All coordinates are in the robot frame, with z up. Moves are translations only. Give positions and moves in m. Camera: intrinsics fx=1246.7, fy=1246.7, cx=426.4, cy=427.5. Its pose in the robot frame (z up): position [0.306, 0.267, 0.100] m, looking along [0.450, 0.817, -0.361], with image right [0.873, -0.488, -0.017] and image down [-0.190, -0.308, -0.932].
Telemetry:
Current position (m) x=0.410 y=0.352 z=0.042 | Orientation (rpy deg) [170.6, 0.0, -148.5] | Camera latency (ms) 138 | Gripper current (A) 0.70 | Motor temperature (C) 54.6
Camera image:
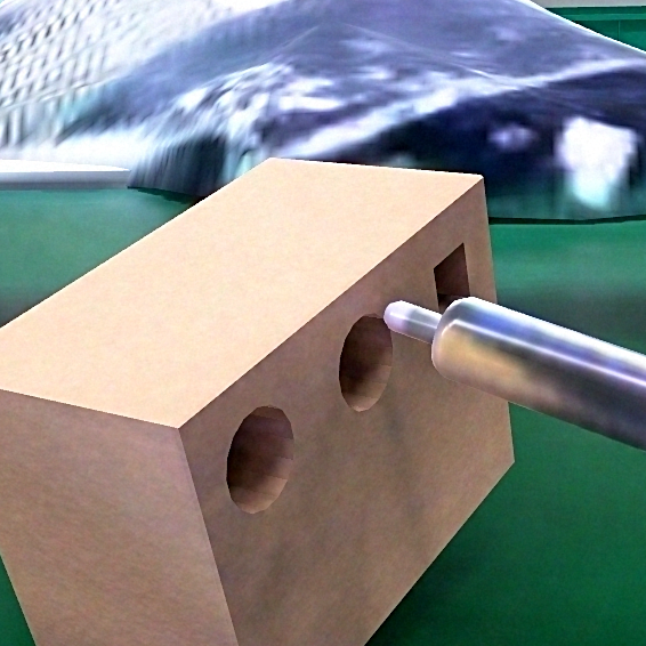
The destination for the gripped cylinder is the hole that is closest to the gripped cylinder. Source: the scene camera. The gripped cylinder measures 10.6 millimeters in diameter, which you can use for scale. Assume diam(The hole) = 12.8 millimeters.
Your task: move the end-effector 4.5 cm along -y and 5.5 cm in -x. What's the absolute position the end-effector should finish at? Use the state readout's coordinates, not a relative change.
x=0.355 y=0.307 z=0.042
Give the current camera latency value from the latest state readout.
138 ms
